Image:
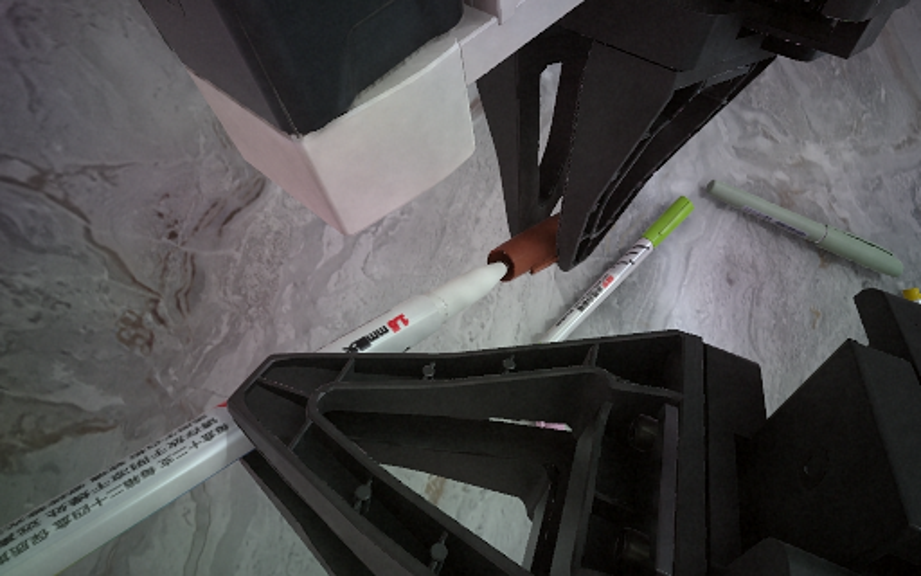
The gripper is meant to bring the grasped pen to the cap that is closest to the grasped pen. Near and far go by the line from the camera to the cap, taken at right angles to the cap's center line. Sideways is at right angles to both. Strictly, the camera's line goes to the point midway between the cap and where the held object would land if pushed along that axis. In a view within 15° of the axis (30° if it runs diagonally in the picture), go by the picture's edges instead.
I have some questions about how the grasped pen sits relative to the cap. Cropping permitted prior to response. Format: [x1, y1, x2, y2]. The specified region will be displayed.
[450, 150, 630, 330]
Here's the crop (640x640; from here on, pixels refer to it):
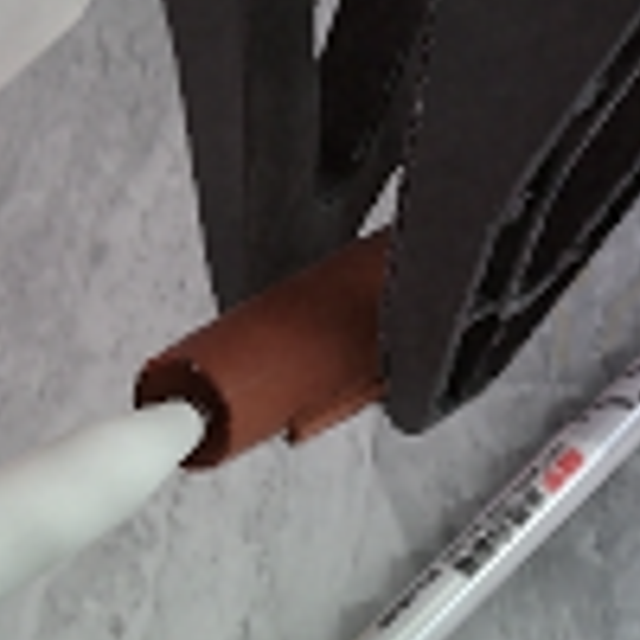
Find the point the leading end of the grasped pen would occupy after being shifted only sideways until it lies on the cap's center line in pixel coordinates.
(125, 447)
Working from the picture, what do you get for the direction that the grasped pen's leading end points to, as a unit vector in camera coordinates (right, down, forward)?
[0.66, -0.39, 0.64]
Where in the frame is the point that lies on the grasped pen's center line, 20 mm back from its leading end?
(31, 514)
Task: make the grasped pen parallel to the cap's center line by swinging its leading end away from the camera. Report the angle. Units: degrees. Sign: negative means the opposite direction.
0
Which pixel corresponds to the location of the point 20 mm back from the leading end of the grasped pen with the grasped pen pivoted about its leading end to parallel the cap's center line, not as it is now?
(31, 512)
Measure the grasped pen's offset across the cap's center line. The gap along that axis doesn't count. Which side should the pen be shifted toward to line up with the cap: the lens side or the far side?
the far side
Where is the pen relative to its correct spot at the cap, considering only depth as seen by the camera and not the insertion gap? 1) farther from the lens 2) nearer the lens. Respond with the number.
2
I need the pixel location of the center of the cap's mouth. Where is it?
(181, 414)
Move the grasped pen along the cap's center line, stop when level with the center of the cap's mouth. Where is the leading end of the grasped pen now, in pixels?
(260, 377)
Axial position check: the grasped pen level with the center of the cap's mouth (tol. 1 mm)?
No
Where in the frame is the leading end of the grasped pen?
(203, 411)
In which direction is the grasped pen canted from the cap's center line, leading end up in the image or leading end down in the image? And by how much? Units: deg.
0°
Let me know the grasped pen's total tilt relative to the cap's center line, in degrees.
1°
